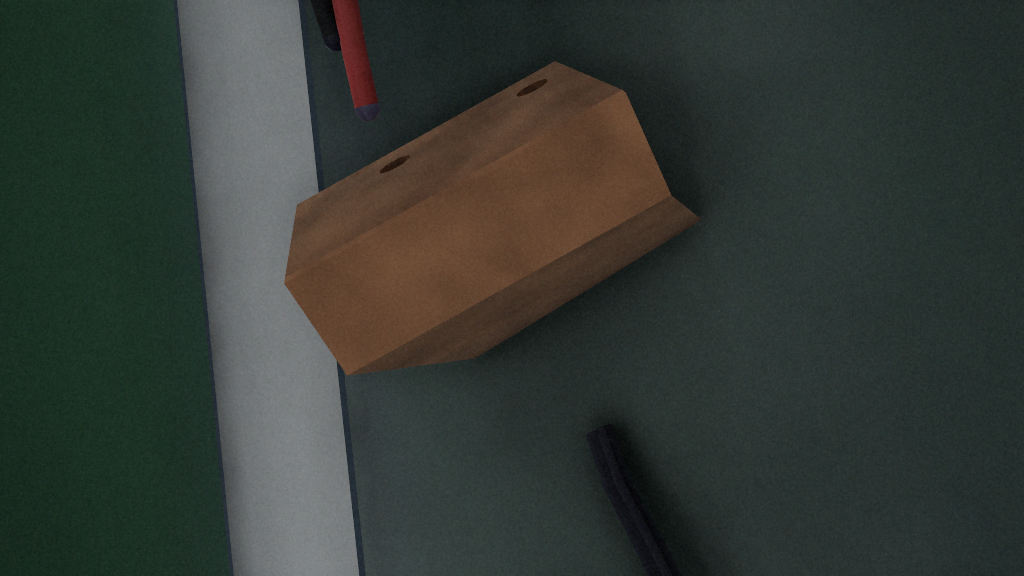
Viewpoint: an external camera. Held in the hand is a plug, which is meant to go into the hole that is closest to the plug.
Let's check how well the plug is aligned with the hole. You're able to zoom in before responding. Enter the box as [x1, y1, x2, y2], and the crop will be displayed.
[260, 0, 490, 230]
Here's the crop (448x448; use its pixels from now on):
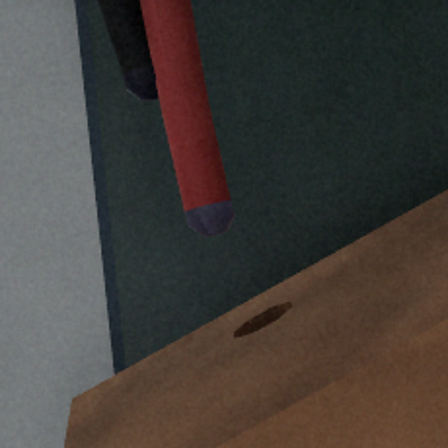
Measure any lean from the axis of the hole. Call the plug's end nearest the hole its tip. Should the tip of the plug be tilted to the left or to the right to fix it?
The tip should be tilted to the right.
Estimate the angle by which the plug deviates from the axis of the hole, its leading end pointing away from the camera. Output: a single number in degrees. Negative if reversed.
-13.1
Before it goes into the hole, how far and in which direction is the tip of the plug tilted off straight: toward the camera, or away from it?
13.1° toward the camera
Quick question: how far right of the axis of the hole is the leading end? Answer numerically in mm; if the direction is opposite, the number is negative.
0
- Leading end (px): [216, 235]
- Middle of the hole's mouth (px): [262, 319]
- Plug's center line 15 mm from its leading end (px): [176, 93]
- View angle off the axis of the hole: 77.9°
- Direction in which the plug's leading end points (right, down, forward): [0.25, 0.96, 0.15]
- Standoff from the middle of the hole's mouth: 10 mm
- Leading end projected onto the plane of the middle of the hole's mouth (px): [264, 319]
